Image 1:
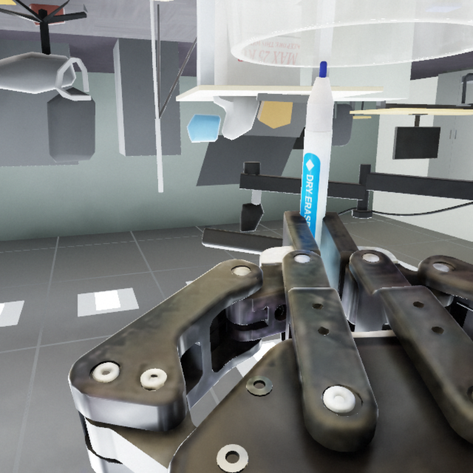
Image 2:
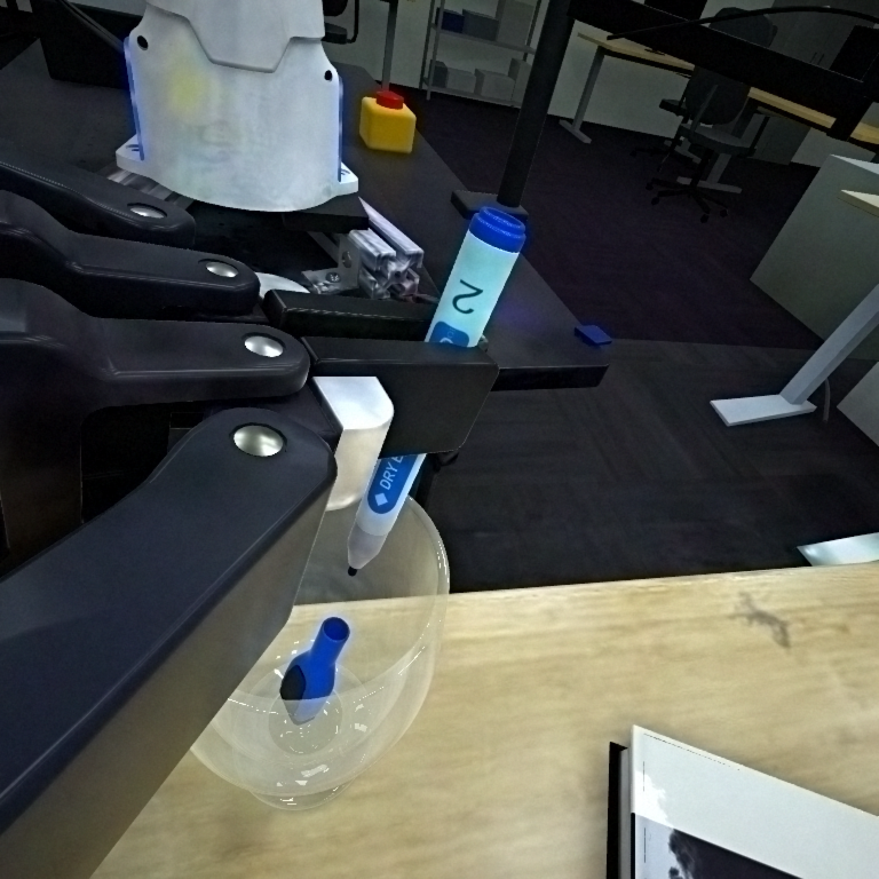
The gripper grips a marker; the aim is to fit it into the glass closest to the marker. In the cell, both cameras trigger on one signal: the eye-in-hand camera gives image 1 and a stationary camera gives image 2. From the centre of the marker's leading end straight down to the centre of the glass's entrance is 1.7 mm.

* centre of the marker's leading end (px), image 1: (323, 60)
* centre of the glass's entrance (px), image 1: (357, 50)
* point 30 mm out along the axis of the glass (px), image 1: (353, 149)
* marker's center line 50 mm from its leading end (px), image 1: (313, 204)
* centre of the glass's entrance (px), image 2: (311, 562)
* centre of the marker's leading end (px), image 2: (351, 574)
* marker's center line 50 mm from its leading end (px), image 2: (410, 435)
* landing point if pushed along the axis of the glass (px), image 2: (350, 577)
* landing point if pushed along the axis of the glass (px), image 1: (323, 55)
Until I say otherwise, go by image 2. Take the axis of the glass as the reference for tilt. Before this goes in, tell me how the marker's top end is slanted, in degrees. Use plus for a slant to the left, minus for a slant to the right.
-10°
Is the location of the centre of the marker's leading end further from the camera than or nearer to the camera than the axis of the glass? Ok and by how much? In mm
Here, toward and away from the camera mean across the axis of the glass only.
nearer, 4 mm
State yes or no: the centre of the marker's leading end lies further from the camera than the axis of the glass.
no
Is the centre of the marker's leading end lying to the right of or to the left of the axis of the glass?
right
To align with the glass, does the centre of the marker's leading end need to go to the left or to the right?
left
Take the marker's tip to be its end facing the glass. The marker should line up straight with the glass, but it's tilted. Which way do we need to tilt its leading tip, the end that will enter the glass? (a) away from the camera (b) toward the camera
a
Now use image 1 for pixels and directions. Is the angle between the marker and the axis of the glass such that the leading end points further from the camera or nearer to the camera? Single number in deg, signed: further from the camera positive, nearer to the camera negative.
-11
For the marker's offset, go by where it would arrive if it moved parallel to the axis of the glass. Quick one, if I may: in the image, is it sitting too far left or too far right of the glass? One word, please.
left
